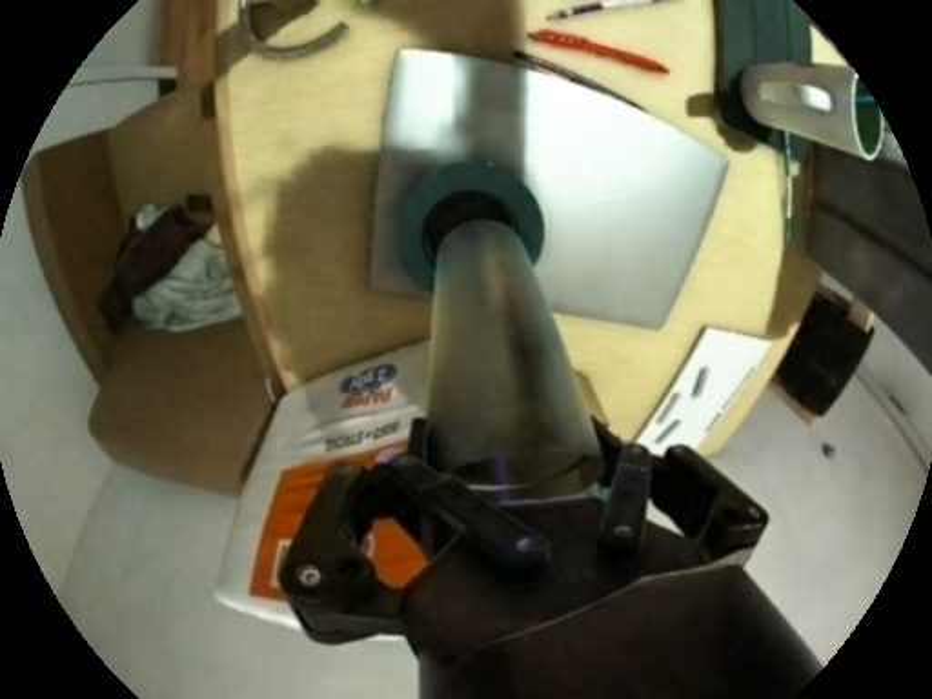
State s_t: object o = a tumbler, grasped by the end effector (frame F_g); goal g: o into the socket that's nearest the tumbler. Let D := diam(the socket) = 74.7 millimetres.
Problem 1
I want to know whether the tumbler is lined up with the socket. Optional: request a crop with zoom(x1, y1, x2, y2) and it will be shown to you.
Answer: zoom(280, 70, 760, 550)
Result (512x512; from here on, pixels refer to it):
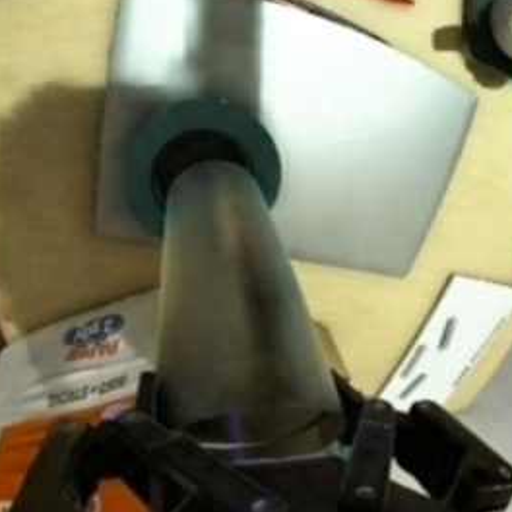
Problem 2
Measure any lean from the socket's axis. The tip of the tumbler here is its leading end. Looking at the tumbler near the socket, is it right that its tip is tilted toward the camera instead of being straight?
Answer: Yes
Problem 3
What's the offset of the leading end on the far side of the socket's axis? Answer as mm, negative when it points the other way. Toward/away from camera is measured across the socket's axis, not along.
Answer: 17
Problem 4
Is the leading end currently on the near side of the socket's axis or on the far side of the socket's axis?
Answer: far side
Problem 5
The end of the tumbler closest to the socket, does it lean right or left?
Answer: It leans right.
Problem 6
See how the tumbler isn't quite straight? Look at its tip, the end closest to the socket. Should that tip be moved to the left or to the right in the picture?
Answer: Left
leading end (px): (214, 201)
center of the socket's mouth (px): (202, 179)
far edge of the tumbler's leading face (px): (223, 237)
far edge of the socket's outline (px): (213, 221)
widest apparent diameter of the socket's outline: 96 px
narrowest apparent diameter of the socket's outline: 89 px
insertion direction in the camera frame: [-0.06, -0.60, 0.80]
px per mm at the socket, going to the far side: 1.2
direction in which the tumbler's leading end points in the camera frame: [-0.05, -0.72, 0.69]
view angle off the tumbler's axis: 31°
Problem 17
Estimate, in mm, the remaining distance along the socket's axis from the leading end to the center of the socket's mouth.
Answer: Hard to tell at this size: probably 0 to 21 mm. A closer look would settle it.
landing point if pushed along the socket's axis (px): (213, 198)
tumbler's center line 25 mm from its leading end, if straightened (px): (217, 214)
